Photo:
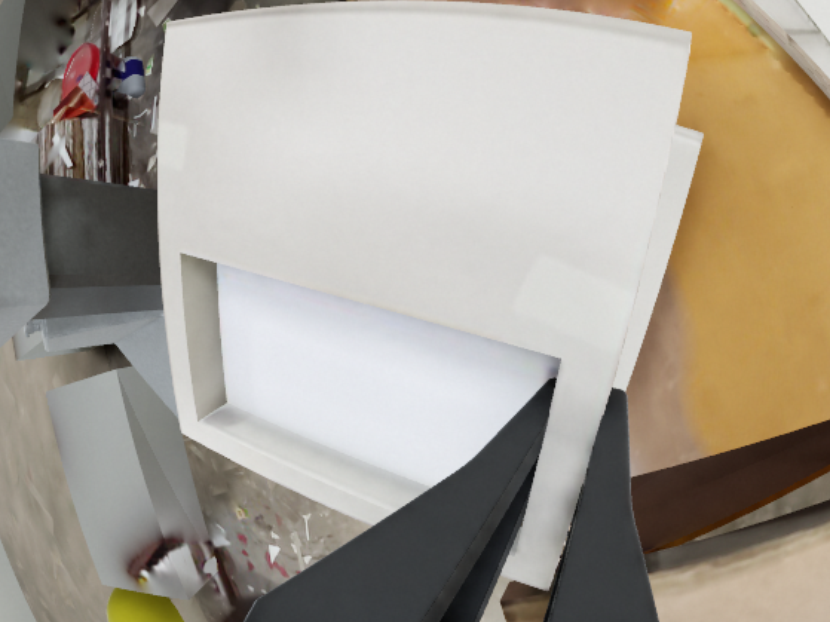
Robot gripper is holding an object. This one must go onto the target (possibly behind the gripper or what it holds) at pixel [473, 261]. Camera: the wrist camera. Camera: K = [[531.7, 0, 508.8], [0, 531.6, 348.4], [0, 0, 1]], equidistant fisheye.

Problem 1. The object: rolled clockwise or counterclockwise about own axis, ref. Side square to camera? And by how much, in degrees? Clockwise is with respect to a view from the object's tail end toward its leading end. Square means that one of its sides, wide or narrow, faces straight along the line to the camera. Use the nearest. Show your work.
Across its leading end, its midline runs from [367, 471] to [405, 18]
Square to the camera, that would run from [475, 483] to [286, 58]
So it's rolled about 33° clockwise
So: 33° clockwise
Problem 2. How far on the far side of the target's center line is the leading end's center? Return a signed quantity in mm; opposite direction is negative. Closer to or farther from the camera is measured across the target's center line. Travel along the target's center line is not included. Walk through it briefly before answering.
Leading end at [375, 273], target at [473, 261]
Gap along the axis ≈ 51.5 mm
Pushed straight on, it lands at [451, 277]
Its miss has a component of 19.8 px farther from the camera
Scale that way ≈ 2.91 px/mm
Offset = 19.8 / 2.91 = 6.8 mm
So: 6.8
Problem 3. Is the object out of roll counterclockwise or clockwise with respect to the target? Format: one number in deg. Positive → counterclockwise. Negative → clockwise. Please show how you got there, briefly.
Across its leading end, its midline runs from [367, 471] to [405, 18]
Matched to the target, that would run from [357, 467] to [418, 19]
So it's rolled about 3° counterclockwise
So: 3
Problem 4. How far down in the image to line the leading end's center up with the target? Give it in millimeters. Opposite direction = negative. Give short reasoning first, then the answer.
Leading end at [375, 273], target at [473, 261]
Gap along the axis ≈ 51.5 mm
Pushed straight on, it lands at [451, 277]
Its miss has a component of 19.2 px down in the image
Scale that way ≈ 3.08 px/mm
Offset = 19.2 / 3.08 = 6.2 mm
So: -6.2
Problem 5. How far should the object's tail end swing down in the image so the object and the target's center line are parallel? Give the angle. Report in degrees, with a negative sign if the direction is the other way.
-15
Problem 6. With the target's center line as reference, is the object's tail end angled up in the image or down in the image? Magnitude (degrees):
15° down
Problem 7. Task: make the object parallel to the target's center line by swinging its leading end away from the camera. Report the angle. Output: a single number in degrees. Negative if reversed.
2
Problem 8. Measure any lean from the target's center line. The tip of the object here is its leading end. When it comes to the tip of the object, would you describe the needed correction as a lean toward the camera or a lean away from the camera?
Away
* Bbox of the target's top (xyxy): [290, 63, 705, 494]
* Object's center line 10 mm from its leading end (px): [352, 284]
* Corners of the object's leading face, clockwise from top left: [219, 27], [689, 53], [565, 541], [220, 407]
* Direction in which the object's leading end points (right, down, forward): [0.30, -0.36, 0.88]
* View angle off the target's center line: 18°
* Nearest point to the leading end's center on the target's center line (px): [404, 249]
